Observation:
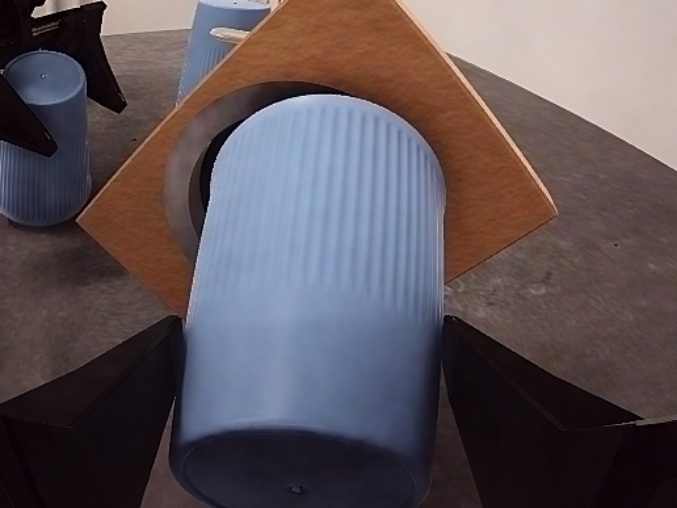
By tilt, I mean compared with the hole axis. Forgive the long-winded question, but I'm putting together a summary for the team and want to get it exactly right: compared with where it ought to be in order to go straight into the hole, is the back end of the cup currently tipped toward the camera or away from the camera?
Away

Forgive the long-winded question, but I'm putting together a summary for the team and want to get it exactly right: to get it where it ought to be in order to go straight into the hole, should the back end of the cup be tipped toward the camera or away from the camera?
Toward

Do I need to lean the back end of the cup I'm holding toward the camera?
Yes.

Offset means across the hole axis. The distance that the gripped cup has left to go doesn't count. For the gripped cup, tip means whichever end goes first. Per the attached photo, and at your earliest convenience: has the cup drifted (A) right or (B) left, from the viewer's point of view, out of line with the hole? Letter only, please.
A

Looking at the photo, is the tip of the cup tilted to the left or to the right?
To the left.

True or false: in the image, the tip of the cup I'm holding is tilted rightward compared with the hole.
False

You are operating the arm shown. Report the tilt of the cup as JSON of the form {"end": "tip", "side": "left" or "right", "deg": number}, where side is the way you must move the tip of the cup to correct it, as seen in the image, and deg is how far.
{"end": "tip", "side": "right", "deg": 6}

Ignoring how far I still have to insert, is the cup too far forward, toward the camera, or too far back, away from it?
It's too far forward.

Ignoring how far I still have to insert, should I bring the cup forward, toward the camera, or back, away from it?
I should bring it back.

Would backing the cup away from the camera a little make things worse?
No
